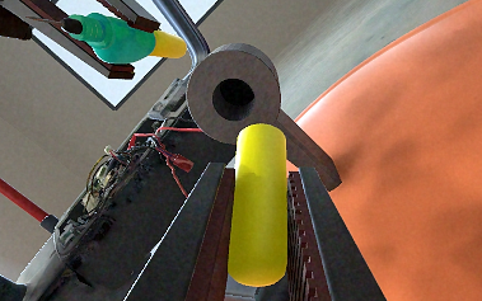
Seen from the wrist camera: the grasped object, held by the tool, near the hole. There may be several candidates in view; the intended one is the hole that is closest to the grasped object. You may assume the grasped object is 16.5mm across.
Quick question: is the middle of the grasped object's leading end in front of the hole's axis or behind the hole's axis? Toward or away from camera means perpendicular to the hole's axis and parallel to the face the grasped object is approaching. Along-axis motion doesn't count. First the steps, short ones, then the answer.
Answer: Leading end at (261, 141), hole at (233, 100)
Gap along the axis ≈ 34.8 mm
Pushed straight in, it lands at (263, 112)
Its miss has a component of 5.5 px away from the viewer
Scale that way ≈ 2.29 px/mm
Offset = 5.5 / 2.29 = 2.4 mm
=> Behind
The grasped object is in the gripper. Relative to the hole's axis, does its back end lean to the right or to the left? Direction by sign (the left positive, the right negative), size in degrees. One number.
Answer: -4
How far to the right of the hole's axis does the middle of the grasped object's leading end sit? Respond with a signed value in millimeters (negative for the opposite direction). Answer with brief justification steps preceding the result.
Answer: Leading end at (261, 141), hole at (233, 100)
Gap along the axis ≈ 34.8 mm
Pushed straight in, it lands at (263, 112)
Its miss has a component of 30.9 px to the right
Scale that way ≈ 2.34 px/mm
Offset = 30.9 / 2.34 = 13.2 mm
=> 13.2
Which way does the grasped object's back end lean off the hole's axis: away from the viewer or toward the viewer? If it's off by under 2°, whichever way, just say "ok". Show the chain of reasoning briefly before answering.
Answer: If it were straight, the grasped object would be seen about 21° from end-on
It's seen about 44° from end-on
Its back end leans 44 - 21 = 23° away from the viewer, so its leading end points toward the viewer
=> Away
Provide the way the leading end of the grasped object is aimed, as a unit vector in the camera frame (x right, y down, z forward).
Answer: [0.01, -0.78, 0.62]
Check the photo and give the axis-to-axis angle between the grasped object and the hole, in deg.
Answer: 23
